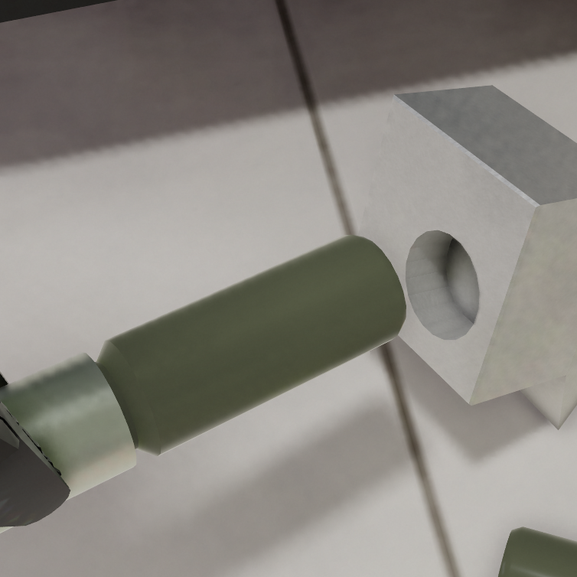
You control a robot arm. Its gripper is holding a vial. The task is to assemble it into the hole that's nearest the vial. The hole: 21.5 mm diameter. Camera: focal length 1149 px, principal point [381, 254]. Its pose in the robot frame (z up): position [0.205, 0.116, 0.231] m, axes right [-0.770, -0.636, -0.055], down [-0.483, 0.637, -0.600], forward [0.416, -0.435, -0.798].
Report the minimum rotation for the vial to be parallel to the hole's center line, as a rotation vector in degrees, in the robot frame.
[15, -4, -2]
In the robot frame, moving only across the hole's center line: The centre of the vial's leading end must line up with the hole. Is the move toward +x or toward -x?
+x
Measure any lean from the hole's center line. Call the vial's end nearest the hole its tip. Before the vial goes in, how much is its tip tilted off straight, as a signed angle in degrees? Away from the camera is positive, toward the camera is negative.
-11°
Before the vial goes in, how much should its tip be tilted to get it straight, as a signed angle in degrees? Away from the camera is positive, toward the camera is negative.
+11°
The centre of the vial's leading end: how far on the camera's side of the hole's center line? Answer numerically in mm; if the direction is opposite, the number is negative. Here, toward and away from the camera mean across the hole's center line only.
11.0
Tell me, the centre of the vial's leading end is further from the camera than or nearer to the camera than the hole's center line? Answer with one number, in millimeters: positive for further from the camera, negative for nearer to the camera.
-11.0
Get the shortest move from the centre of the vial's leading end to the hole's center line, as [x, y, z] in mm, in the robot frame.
[5.8, 2.8, -9.4]
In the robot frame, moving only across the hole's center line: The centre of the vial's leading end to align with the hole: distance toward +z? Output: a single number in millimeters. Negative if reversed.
-9.4
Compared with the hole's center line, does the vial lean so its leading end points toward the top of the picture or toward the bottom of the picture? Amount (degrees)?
Up, 11 deg
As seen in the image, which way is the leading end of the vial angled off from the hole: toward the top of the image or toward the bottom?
top
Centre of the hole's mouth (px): [441, 285]
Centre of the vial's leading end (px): [376, 283]
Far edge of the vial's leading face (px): [353, 286]
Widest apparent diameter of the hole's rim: 111 px
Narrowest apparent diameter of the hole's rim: 71 px
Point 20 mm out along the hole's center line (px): [359, 304]
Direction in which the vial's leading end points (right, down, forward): [0.82, -0.37, 0.43]
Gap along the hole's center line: 23.1 mm
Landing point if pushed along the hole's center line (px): [474, 261]
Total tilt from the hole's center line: 16 deg
